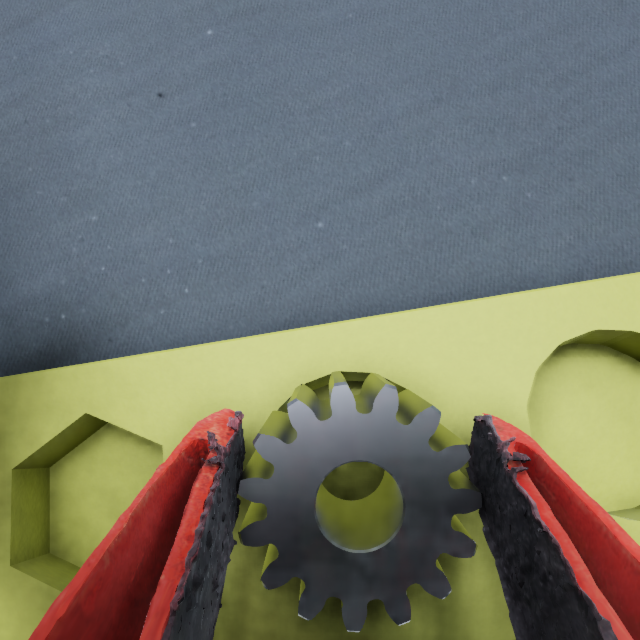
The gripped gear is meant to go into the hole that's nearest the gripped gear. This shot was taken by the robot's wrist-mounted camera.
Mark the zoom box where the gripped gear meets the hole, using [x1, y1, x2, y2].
[160, 300, 500, 640]
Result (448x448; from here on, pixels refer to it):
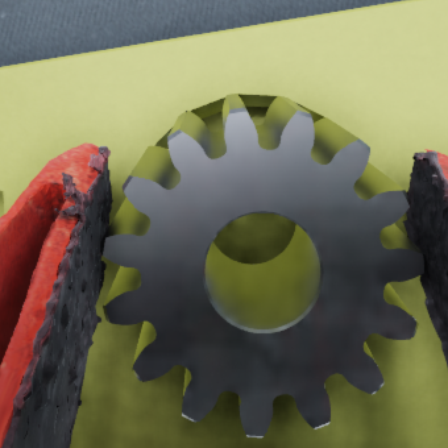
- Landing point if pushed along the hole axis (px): (251,217)
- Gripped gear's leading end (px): (251,218)
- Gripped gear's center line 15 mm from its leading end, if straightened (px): (251,221)
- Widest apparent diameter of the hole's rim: 254 px
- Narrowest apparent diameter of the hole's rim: 242 px
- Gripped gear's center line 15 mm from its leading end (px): (257,246)

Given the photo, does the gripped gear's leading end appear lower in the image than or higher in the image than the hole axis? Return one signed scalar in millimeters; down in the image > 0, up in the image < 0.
+1

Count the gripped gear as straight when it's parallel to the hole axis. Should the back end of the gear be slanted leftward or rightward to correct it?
It should be slanted leftward.

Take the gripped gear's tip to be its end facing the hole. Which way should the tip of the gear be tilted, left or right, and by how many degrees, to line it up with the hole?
Right, 3.3 degrees

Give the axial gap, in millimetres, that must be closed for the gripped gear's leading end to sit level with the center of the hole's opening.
Can't tell exactly from nearly end-on: probably 0 to 8 mm. A side view would settle it.

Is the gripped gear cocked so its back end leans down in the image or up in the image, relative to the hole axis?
Down

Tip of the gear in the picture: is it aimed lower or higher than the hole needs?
higher
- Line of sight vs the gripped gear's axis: 15.3 degrees
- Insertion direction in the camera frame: [0.07, 0.26, 0.96]
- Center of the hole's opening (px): (253,214)
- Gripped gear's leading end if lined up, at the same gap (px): (253,215)
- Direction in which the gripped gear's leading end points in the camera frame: [0.01, 0.03, 1.00]
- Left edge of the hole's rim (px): (132,214)
